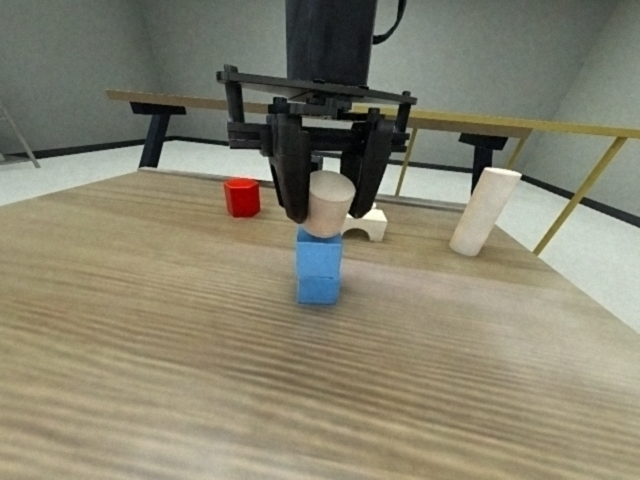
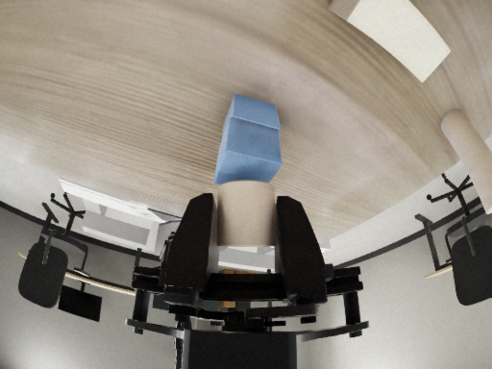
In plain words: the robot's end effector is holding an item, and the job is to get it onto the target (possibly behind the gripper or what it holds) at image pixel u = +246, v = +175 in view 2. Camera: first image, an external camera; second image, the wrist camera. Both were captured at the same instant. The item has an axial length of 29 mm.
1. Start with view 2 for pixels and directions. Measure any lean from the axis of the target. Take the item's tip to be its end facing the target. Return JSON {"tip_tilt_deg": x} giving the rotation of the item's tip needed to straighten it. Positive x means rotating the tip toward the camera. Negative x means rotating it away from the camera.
{"tip_tilt_deg": -19}
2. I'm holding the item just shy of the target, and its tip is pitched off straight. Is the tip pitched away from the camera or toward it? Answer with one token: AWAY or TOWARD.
TOWARD
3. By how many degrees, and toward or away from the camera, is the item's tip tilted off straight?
19 degrees, toward the camera.
